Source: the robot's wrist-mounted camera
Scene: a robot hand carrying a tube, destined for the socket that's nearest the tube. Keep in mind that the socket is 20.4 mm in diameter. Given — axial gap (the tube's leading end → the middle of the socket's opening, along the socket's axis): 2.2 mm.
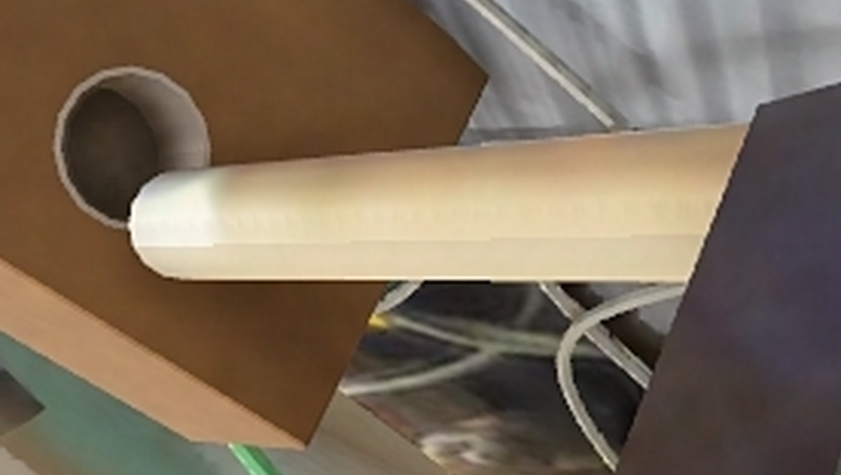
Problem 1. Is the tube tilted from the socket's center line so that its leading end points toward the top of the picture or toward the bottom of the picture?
up
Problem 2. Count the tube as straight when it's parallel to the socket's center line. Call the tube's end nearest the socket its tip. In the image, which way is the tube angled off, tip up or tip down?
Tip up
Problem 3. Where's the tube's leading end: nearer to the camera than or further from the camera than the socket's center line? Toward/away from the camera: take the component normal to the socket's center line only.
further
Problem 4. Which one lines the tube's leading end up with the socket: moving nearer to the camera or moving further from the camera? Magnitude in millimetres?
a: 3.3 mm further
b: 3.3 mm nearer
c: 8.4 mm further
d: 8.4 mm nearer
b
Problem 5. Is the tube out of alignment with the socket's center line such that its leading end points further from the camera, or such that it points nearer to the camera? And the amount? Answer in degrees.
nearer, 1 deg
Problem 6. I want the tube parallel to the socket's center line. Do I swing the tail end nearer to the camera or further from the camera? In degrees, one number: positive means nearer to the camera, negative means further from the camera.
1
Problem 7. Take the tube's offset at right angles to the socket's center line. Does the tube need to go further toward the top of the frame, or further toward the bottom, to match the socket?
Further toward the top
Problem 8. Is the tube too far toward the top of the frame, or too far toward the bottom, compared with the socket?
Too far toward the bottom
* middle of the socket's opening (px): x=135, y=148
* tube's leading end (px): x=177, y=224
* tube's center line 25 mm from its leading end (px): x=278, y=220
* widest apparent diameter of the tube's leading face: 109 px
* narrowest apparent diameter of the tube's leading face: 99 px
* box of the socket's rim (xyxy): [62, 74, 203, 222]
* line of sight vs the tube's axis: 29 deg
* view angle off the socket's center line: 27 deg
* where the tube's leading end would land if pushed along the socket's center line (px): x=169, y=225
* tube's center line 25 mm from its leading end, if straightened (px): x=276, y=214
